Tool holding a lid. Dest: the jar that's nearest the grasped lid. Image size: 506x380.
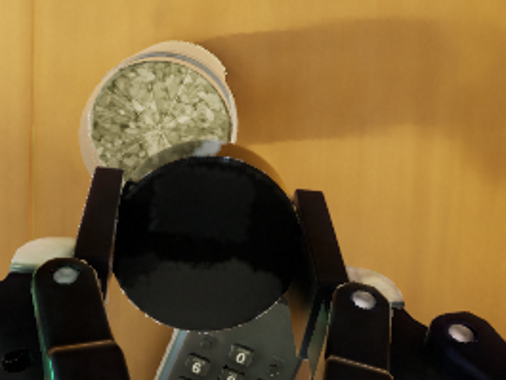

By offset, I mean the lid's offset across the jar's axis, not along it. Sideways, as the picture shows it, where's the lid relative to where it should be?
Too far right

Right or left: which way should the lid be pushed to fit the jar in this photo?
It should be pushed to the left.

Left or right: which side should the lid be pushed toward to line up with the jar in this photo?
left

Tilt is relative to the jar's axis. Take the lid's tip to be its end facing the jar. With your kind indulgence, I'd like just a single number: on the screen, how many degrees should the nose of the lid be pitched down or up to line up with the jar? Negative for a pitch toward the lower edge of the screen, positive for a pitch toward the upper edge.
-8°

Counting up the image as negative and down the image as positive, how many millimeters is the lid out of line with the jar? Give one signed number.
+21.0 mm

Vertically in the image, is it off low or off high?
Low

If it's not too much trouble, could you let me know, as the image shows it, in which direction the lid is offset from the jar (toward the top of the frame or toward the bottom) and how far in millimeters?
Toward the bottom of the frame, 21.0 mm
